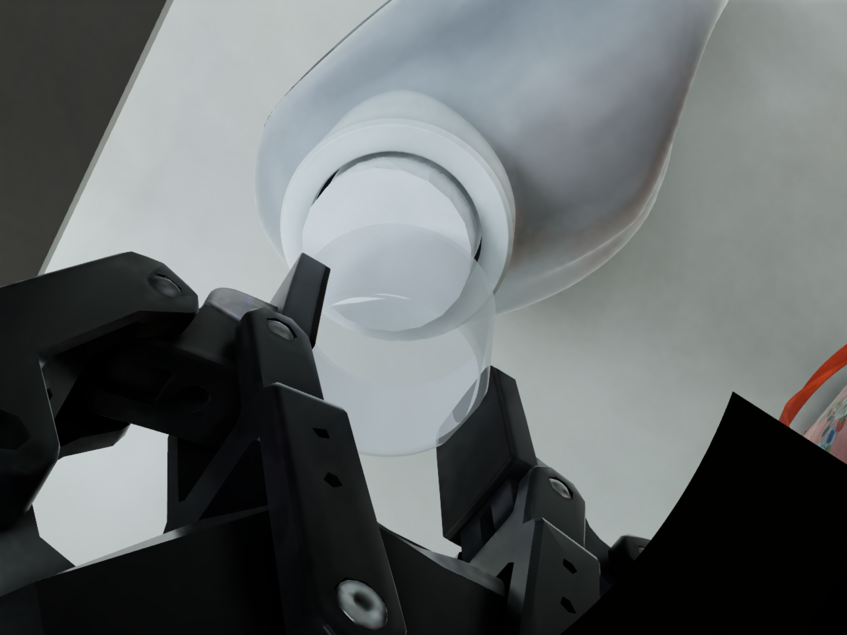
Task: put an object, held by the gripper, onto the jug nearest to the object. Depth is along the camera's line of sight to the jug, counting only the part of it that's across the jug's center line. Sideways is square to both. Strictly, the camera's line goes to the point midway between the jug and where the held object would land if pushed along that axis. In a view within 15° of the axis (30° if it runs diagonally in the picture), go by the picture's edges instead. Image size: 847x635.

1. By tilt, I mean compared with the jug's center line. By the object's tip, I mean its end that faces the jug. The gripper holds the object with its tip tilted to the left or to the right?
The tip is tilted to the left.
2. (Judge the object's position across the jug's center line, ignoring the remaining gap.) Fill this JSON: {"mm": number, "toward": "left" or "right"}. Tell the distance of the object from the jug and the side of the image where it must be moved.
{"mm": 8.4, "toward": "left"}
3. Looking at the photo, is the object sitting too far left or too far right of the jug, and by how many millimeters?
Too far right, 8.4 mm
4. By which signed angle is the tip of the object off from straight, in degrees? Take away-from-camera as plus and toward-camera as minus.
-7°
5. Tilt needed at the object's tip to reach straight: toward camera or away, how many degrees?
Away, 7°
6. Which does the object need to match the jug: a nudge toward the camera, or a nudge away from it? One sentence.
It needs a nudge toward the camera.
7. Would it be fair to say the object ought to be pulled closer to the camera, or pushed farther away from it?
pulled
